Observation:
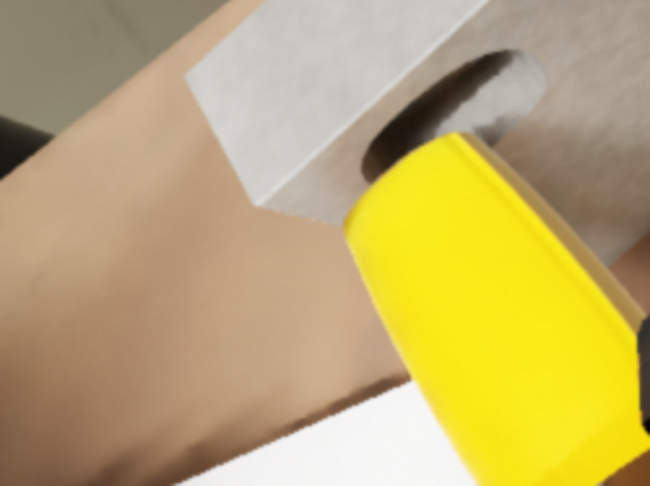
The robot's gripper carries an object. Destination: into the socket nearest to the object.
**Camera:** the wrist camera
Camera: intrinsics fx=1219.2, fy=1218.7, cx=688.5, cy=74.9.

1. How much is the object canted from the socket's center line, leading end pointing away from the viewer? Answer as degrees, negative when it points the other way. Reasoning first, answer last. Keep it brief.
If it were straight, the object would be seen about 61° from end-on
It's seen about 65° from end-on
Its tail end leans 65 - 61 = 4° away from the viewer, so its leading end points toward the viewer
=> -4

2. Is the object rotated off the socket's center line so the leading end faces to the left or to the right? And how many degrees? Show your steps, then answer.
Leading end at (404, 173)
50 mm back along its center line: (591, 437)
If it were straight, that would be at (572, 445)
The difference has a component of 20.5 px to the right
At about 7.41 px/mm, that's 20.5 / 7.41 = 2.8 mm
Its tail end leans asin(2.8 / 50) = 3° that way, so its leading end points to the left
=> left, 3 deg
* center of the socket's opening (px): (457, 123)
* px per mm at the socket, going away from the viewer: 3.1
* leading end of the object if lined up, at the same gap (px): (465, 135)
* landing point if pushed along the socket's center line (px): (396, 161)
